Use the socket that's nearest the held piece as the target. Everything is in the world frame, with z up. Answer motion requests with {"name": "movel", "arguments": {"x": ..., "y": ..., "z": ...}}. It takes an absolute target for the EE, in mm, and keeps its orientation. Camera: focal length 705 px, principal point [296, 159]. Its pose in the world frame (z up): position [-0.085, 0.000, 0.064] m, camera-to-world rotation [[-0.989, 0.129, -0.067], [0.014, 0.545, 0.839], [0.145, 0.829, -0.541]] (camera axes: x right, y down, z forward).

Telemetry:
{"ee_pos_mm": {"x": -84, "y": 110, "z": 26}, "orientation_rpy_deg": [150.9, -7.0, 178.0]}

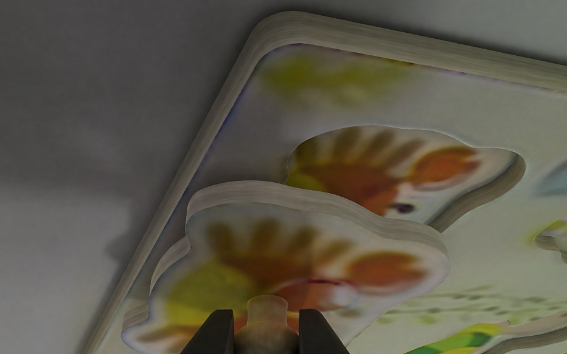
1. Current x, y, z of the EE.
{"x": -84, "y": 110, "z": 26}
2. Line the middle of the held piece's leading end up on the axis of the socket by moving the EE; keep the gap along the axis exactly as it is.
{"name": "movel", "arguments": {"x": -100, "y": 110, "z": 26}}
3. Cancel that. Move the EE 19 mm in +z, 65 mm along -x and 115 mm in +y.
{"name": "movel", "arguments": {"x": -149, "y": 225, "z": 45}}
